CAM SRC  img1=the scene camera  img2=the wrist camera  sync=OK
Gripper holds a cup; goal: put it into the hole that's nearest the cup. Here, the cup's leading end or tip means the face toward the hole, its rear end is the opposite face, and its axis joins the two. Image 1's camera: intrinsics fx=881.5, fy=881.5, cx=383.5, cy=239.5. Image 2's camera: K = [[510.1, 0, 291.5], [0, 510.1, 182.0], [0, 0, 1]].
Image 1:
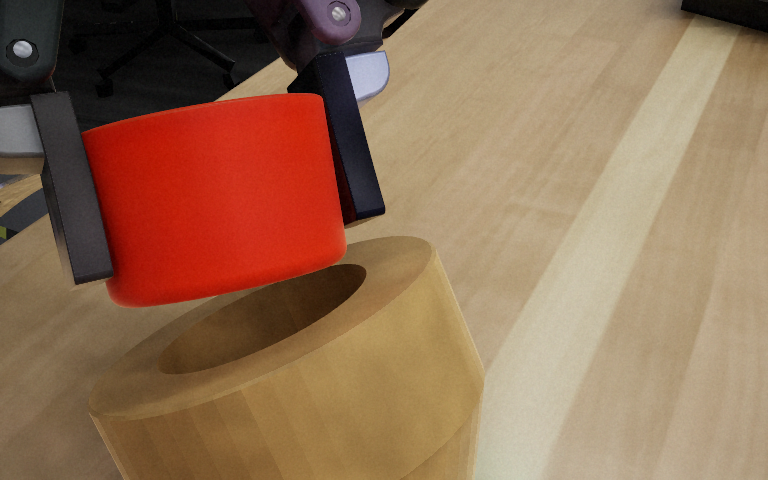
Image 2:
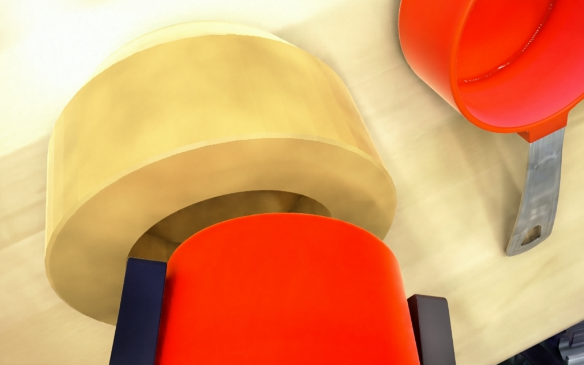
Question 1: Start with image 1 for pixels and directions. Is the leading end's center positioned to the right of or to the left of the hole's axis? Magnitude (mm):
left, 2.7 mm
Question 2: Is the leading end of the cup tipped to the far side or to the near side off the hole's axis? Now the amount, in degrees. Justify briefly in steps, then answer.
If it were straight, the cup would be seen about 79° from end-on
It's seen about 85° from end-on
Its rear end leans 85 - 79 = 6° to the far side, so its leading end points to the near side
Final answer: near side, 6°
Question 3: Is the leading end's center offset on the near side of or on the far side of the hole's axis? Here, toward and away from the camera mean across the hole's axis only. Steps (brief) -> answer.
Image 1: leading end at (233,282), hole at (262,315)
Image 2: leading end at (283,270), hole at (235,255)
Let g be the gap along the axis, d the offset away from image 1's camera, and s the offset to the right in image 1
s ≈ -2.7 mm
In image 1 it looks 8.8 mm out along the axis: 0.97 g + 0.24 d = 8.8
In image 2 it looks 9.6 mm across the axis (right is positive): -0.52 d - 0.85 s = 9.6
Solving: g = 12.5 mm, d = -14.0 mm
Final answer: near side
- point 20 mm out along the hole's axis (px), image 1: (226,237)
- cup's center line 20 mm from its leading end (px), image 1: (214,190)
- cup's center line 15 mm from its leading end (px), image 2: (283,336)
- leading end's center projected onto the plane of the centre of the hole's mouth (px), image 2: (270,224)
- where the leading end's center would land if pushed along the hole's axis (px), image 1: (257,334)
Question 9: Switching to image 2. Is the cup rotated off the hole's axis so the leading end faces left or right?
right
